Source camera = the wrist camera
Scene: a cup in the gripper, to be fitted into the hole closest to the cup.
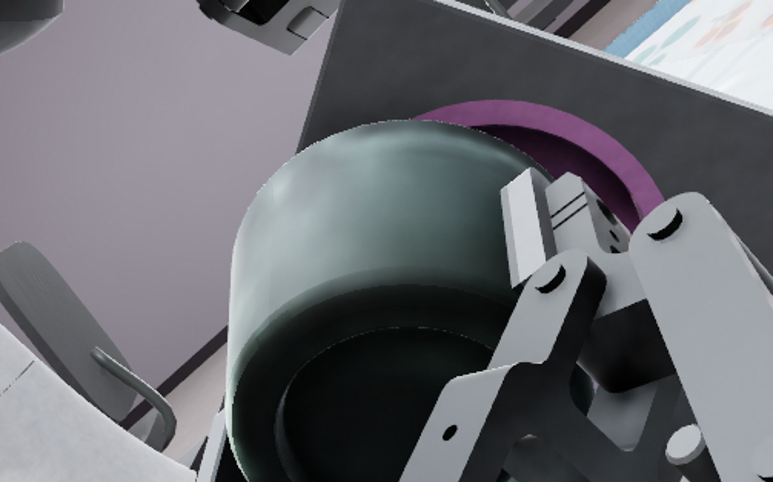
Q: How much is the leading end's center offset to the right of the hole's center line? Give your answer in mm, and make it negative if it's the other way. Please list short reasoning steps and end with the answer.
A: Leading end at [411, 287], hole at [491, 288]
Gap along the axis ≈ 26.5 mm
Pushed straight in, it lands at [414, 251]
Its miss has a component of 75.7 px to the left
Scale that way ≈ 4.16 px/mm
Offset = 75.7 / 4.16 = 18.2 mm
Answer: -18.2

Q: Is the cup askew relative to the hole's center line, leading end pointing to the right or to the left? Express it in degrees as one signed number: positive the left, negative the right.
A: 0

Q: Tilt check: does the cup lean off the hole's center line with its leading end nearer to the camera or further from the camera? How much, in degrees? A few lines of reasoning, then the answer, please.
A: Leading end at [411, 287]
50 mm back along its center line: [409, 439]
If it were straight, that would be at [404, 380]
The difference has a component of 61.9 px further from the camera
At about 5.27 px/mm, that's 61.9 / 5.27 = 11.7 mm
Its back end leans asin(11.7 / 50) = 14° that way, so its leading end points nearer to the camera
Answer: Nearer, 14 degrees

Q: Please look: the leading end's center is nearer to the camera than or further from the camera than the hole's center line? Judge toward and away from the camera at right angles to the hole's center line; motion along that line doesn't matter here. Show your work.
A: Leading end at [411, 287], hole at [491, 288]
Gap along the axis ≈ 26.5 mm
Pushed straight in, it lands at [414, 251]
Its miss has a component of 40.8 px nearer to the camera
Scale that way ≈ 3.95 px/mm
Offset = 40.8 / 3.95 = 10.3 mm
Answer: Nearer

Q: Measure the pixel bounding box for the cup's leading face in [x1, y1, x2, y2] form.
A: [231, 120, 593, 424]

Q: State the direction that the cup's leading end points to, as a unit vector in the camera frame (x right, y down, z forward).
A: [0.02, -0.55, 0.84]
